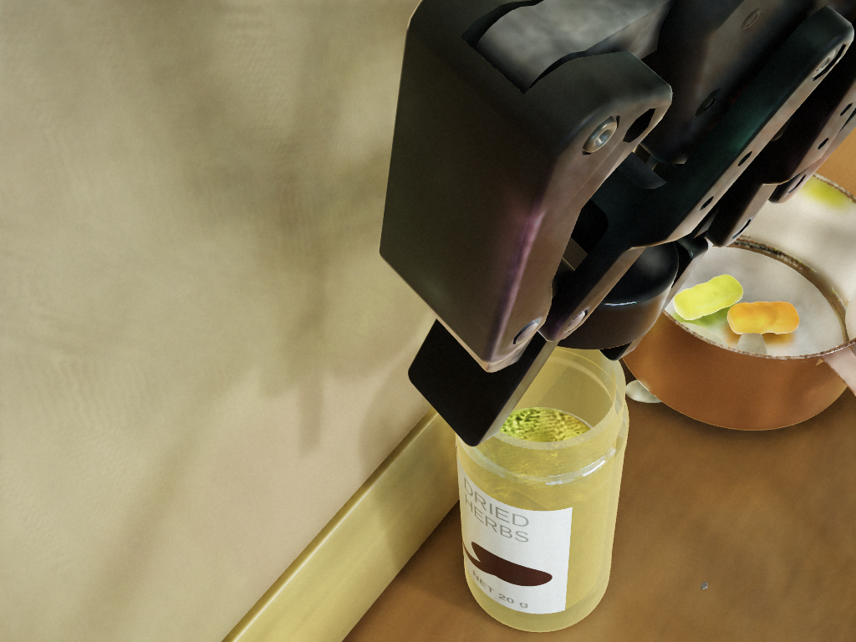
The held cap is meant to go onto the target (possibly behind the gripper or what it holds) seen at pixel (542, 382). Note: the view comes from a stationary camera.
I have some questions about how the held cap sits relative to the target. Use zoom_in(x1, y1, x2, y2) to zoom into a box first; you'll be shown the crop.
zoom_in(350, 120, 810, 580)
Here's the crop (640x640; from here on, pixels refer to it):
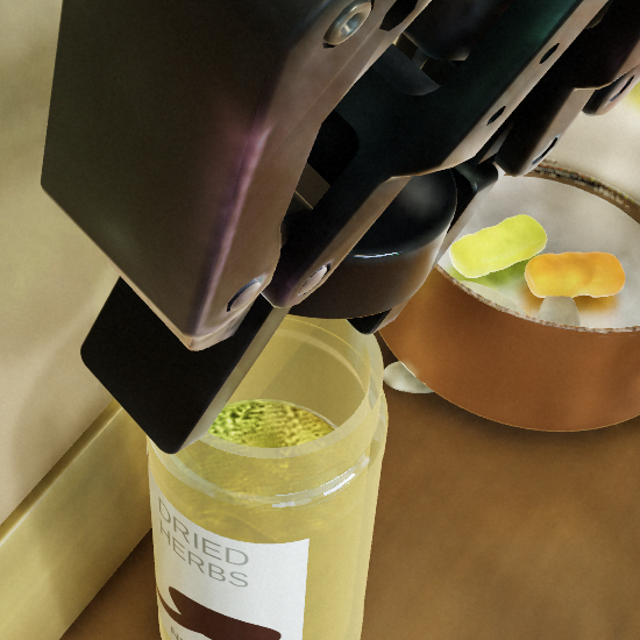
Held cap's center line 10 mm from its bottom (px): (307, 164)
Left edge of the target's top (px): (151, 359)
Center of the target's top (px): (267, 364)
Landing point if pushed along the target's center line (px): (281, 370)
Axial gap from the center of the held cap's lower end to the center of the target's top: 36.3 mm
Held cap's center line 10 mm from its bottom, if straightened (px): (290, 168)

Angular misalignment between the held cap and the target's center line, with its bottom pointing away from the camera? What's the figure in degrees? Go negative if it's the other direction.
-8

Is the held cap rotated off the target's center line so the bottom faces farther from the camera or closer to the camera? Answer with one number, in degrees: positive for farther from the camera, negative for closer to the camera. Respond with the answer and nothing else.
-8

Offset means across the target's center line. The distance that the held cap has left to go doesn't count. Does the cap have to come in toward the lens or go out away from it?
out
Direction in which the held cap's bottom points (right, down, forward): [-0.20, 0.74, 0.65]

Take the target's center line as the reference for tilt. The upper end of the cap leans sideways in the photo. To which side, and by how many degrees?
Right, 14°

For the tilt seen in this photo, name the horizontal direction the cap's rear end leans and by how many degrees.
Right, 14°
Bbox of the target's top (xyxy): [151, 279, 381, 458]
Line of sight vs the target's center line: 39°
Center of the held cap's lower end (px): (288, 217)
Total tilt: 16°
